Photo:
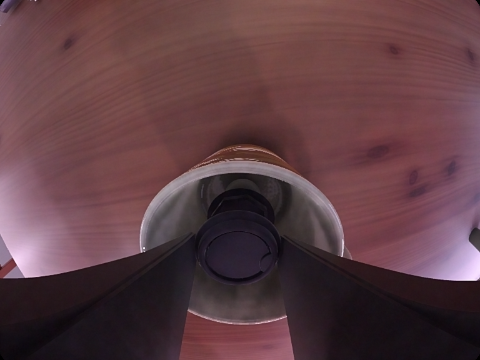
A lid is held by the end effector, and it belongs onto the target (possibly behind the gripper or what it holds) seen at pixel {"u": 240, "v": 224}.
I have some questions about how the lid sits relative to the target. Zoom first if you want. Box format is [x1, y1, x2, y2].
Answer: [150, 160, 310, 320]
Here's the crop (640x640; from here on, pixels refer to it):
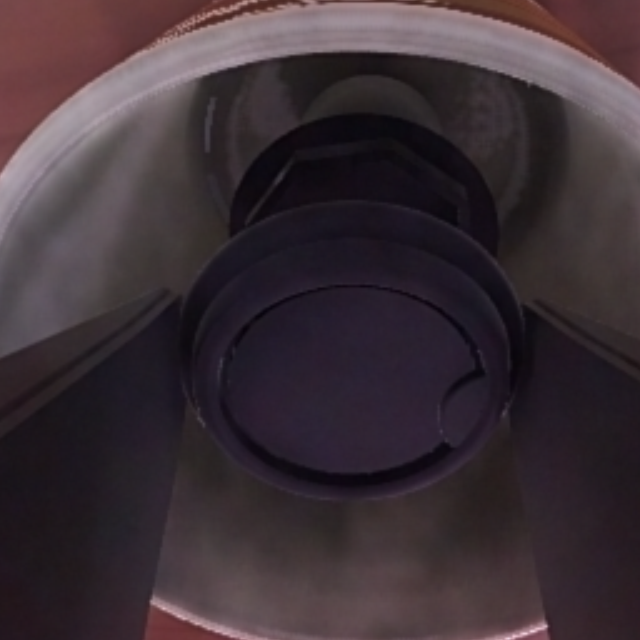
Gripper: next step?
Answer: Tilt the lid's tail end 4° to the left, pivoting on its leading end. Then guide it straight on.
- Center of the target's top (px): (360, 256)
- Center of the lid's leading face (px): (350, 353)
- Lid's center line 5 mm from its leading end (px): (351, 383)
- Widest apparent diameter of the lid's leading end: 346 px
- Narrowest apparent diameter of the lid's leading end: 272 px
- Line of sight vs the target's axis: 31°
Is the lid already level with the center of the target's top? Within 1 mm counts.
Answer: No
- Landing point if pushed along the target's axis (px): (359, 253)
